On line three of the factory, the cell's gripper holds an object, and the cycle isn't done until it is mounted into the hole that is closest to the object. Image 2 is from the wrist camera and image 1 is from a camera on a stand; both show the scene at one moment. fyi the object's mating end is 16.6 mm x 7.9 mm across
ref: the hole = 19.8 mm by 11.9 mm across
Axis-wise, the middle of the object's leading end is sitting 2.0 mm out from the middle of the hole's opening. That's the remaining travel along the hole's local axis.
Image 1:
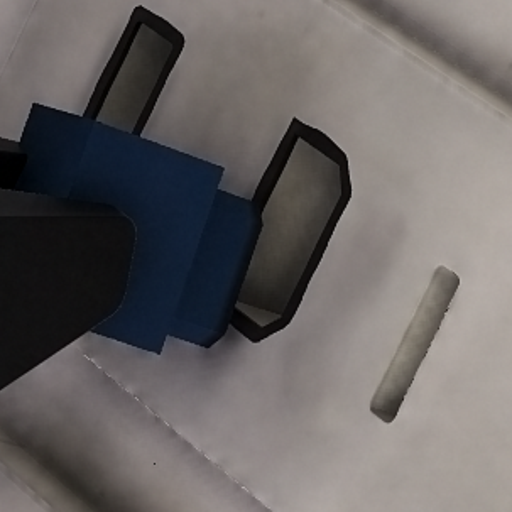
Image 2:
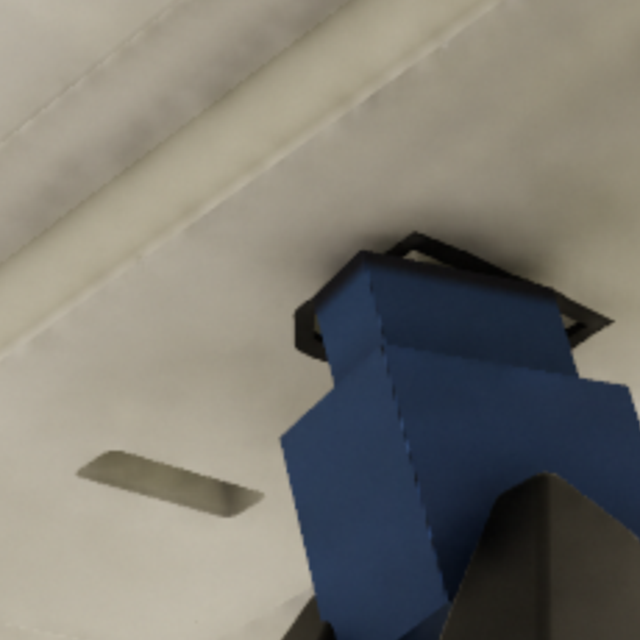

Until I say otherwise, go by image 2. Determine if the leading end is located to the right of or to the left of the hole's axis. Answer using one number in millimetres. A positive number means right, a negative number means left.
-1
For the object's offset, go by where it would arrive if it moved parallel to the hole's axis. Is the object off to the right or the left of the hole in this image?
The left
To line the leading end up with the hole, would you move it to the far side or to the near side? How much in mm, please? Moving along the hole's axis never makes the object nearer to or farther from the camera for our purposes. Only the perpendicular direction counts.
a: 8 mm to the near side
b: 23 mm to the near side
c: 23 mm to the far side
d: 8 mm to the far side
d
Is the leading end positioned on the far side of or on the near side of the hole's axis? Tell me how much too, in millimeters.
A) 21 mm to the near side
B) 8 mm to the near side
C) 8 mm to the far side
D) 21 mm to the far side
B
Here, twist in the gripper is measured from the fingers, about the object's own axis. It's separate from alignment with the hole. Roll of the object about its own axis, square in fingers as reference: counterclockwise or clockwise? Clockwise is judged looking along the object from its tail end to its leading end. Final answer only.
Counterclockwise
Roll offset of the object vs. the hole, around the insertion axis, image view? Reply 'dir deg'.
ccw 12
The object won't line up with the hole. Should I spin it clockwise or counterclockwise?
Spin it 12° clockwise.
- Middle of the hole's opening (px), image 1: [283, 234]
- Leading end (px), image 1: [223, 272]
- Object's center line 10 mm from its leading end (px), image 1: [152, 248]
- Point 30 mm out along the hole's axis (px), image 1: [68, 162]
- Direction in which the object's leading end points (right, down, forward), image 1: [0.69, 0.31, 0.65]
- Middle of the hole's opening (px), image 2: [442, 328]
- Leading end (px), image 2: [426, 300]
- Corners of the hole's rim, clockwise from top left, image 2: [288, 331], [413, 249], [588, 325], [467, 397]
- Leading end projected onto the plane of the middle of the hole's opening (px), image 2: [420, 275]
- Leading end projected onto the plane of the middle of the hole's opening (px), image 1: [237, 277]
